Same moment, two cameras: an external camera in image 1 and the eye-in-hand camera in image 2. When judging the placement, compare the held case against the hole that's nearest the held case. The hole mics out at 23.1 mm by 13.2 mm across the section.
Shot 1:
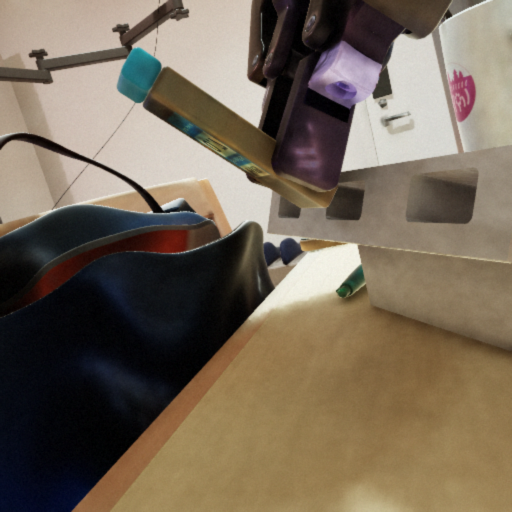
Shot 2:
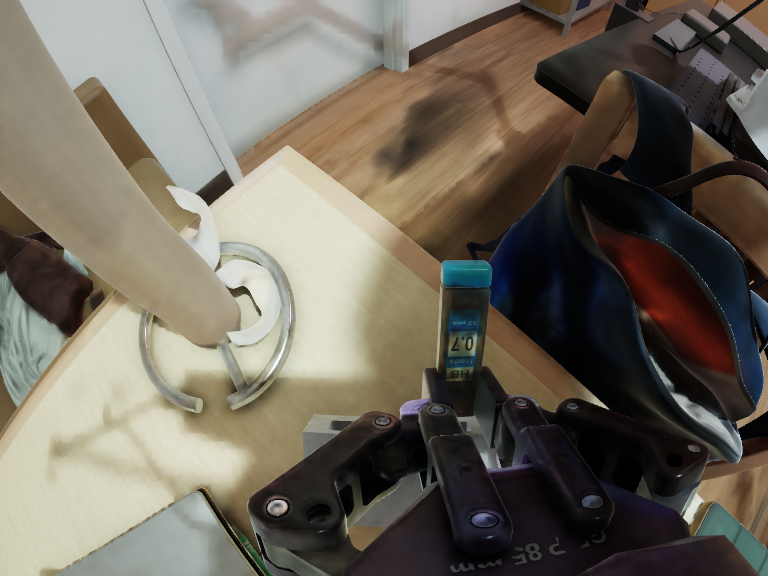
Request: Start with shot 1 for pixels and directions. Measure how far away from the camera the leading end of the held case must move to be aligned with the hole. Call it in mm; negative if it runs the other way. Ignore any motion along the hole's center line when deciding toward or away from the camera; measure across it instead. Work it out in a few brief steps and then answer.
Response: Shot 1: leading end at (320, 197), hole at (344, 201)
Shot 2: leading end at (453, 412), hole at (446, 426)
Let g be the gap along the axis, d the offset away from shot 1's camera, and s the offset downward in shot 1
s ≈ 0.2 mm
In shot 1 it looks 8.2 mm out along the axis: 0.85 g + 0.52 d = 8.2
In shot 2 it looks 3.3 mm across the axis (right is positive): 1.0 d - 0.04 s = 3.3
Solving: g = 7.6 mm, d = 3.3 mm
=> -3.3
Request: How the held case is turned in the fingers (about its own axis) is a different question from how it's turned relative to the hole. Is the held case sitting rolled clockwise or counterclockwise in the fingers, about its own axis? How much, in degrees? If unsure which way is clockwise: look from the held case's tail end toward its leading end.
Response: Clockwise, 1°
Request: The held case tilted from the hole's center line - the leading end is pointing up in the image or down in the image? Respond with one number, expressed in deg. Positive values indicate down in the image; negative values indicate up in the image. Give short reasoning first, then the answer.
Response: Leading end at (320, 197)
50 mm back along its center line: (196, 115)
If it were straight, that would be at (178, 174)
The difference has a component of 61.2 px up in the image
At about 3.33 px/mm, that's 61.2 / 3.33 = 18.4 mm
Its tail end leans asin(18.4 / 50) = 22° that way, so its leading end points down in the image
=> 22
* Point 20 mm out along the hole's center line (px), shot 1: (292, 192)
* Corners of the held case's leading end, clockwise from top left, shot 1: (312, 187), (341, 184), (329, 209), (301, 209)
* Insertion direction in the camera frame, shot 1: [0.93, 0.10, 0.36]
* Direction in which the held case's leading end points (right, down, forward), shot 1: [0.81, 0.45, 0.37]
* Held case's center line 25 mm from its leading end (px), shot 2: (458, 369)
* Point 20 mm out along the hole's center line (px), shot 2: (448, 387)
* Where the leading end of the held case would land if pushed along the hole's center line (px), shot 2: (452, 426)
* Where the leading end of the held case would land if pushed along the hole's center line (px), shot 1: (339, 200)
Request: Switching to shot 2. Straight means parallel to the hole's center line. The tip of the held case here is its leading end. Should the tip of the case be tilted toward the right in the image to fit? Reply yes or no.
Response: yes
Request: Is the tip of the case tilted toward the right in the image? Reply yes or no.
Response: no
